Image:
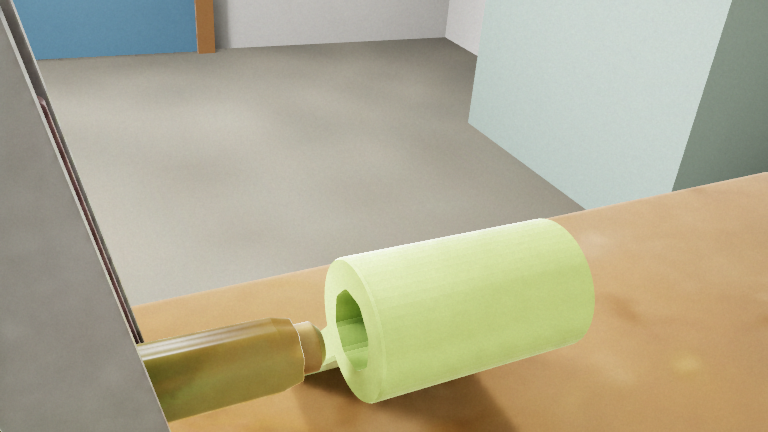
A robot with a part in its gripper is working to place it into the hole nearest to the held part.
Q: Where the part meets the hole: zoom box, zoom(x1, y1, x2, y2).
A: zoom(140, 152, 420, 432)
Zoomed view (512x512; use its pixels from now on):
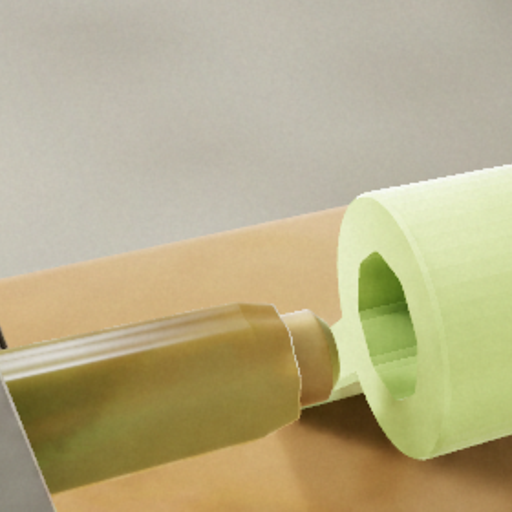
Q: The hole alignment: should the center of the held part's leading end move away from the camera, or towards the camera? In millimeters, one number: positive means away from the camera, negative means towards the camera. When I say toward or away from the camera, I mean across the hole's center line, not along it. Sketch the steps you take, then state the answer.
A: Leading end at [327, 352], hole at [386, 326]
Gap along the axis ≈ 6.8 mm
Pushed straight in, it lands at [385, 337]
Its miss has a component of 3.4 px away from the camera
Scale that way ≈ 3.06 px/mm
Offset = 3.4 / 3.06 = 1.1 mm
So: -1.1
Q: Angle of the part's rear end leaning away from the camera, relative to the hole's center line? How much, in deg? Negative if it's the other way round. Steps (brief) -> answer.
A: If it were straight, the part would be seen about 73° from end-on
It's seen about 72° from end-on
Its rear end leans 73 - 72 = 1° towards the camera, so its leading end points away from the camera
So: -1
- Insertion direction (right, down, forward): [0.90, -0.16, 0.41]
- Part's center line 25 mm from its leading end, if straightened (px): [95, 410]
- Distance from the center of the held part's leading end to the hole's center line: 1.6 mm
